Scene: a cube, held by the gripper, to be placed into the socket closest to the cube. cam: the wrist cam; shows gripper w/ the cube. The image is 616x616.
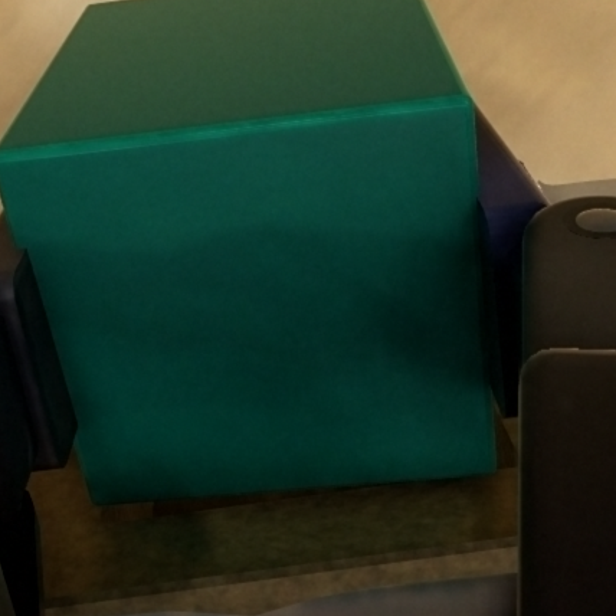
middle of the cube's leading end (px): (288, 353)
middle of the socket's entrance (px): (291, 366)
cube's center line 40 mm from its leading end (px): (243, 76)
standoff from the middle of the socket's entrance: 3 mm
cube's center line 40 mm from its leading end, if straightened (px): (251, 63)
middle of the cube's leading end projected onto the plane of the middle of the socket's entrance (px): (291, 376)

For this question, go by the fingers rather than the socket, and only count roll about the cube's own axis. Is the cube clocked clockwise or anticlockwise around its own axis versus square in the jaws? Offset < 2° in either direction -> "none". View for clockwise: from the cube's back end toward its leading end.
clockwise

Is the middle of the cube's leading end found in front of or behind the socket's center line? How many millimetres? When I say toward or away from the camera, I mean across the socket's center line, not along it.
in front, 2 mm

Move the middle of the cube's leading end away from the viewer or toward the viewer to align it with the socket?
away

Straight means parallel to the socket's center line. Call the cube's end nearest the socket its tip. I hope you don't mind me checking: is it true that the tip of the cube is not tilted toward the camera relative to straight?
Yes

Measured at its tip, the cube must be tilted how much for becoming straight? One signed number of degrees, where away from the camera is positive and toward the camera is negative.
-6°

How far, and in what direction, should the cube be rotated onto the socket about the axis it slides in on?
6 degrees counterclockwise

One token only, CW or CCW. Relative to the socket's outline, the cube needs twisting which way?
CCW

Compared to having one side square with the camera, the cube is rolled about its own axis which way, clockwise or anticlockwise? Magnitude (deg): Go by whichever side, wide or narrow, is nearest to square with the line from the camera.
clockwise, 6°
